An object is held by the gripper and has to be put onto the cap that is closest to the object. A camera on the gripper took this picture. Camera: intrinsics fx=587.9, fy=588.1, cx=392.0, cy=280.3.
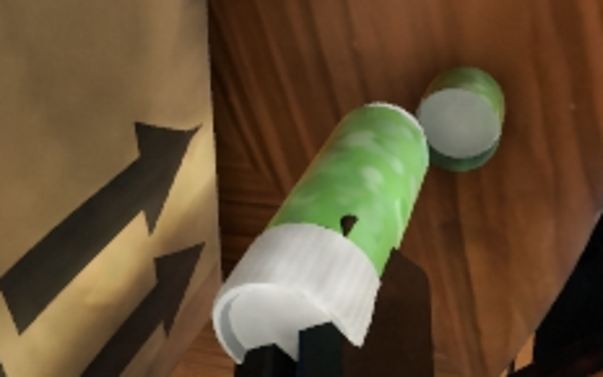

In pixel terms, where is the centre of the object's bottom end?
[385, 142]
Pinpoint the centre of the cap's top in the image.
[458, 121]
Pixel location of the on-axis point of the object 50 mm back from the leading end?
[295, 320]
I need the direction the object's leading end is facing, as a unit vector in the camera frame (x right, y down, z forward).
[0.22, -0.62, 0.75]
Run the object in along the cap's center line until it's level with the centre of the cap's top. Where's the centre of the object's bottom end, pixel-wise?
[406, 103]
